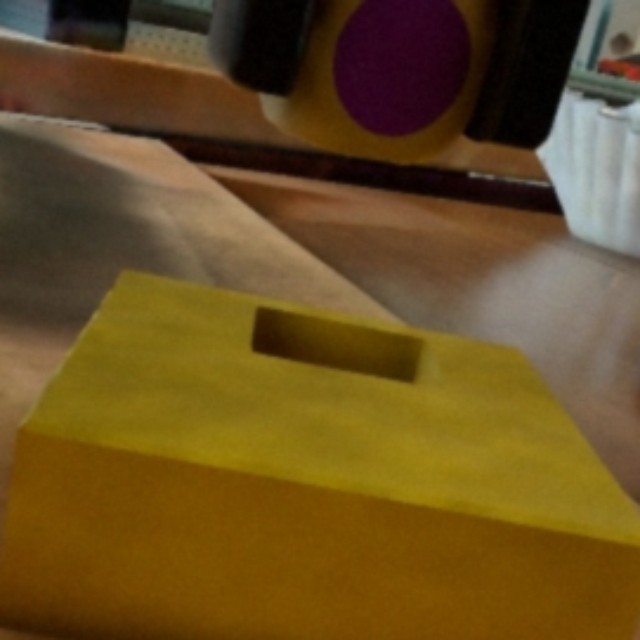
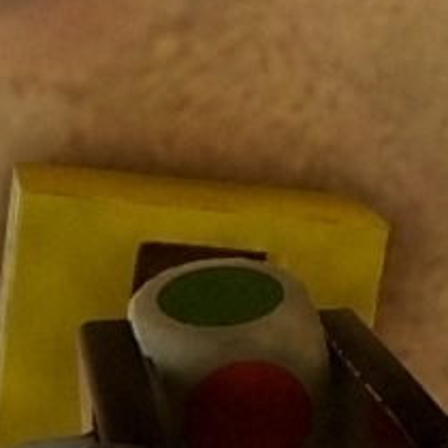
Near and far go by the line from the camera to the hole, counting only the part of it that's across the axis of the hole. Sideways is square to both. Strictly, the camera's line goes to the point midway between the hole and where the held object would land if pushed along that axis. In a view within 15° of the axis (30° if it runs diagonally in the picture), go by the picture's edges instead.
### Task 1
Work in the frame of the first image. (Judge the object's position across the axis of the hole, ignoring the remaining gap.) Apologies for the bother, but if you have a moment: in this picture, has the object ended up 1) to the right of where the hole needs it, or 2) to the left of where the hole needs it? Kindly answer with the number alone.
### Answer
2
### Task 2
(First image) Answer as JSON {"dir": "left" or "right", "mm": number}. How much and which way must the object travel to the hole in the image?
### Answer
{"dir": "right", "mm": 4.8}
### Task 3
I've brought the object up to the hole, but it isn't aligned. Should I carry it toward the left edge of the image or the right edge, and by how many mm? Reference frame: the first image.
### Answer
The right edge, 4.8 mm
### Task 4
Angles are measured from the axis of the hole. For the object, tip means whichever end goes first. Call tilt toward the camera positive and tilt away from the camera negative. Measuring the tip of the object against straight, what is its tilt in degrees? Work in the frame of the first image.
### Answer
-7.6°
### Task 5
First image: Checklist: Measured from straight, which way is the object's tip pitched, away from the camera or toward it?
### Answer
The tip is pitched 7.6° away from the camera.
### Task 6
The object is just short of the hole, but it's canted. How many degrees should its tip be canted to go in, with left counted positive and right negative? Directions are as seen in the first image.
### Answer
-2.2°
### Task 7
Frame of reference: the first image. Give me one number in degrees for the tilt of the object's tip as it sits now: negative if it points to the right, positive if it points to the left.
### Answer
+2.2°
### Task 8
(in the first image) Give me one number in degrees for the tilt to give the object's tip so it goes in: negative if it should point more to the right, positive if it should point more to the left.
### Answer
-2.2°
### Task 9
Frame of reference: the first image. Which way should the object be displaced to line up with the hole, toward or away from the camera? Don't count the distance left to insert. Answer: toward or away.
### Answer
toward
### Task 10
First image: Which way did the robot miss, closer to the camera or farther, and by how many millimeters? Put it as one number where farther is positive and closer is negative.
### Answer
+5.7 mm
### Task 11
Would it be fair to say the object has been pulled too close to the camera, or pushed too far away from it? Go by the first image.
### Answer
pushed
